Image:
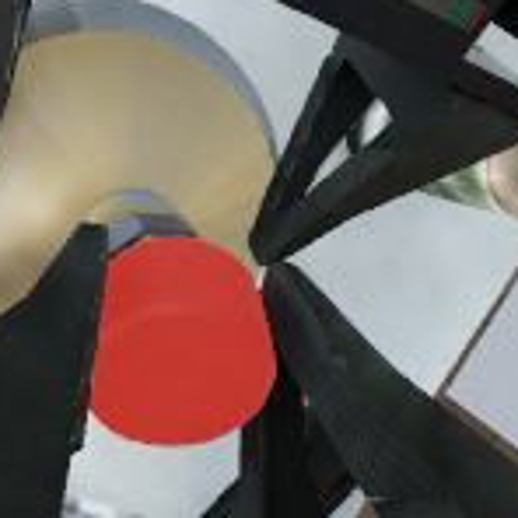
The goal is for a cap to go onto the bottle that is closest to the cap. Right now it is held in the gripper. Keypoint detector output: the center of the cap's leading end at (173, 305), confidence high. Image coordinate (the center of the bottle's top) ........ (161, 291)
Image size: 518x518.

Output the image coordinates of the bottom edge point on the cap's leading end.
(173, 369)
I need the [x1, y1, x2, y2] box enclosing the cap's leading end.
[87, 232, 257, 369]
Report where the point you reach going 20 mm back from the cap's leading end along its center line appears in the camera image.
(177, 383)
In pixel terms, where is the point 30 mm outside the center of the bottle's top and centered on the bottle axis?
(202, 356)
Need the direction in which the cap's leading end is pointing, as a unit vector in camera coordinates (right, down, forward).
[-0.08, -0.52, 0.85]
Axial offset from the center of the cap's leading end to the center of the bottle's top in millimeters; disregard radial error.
7.7 mm
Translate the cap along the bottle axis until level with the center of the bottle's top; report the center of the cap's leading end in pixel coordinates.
(164, 292)
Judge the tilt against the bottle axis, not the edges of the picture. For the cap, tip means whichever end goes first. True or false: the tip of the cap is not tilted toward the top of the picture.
False
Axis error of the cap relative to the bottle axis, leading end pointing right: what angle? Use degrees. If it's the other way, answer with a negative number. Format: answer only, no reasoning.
10.6
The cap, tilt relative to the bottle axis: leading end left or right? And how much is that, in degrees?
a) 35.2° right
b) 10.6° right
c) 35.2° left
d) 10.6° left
b
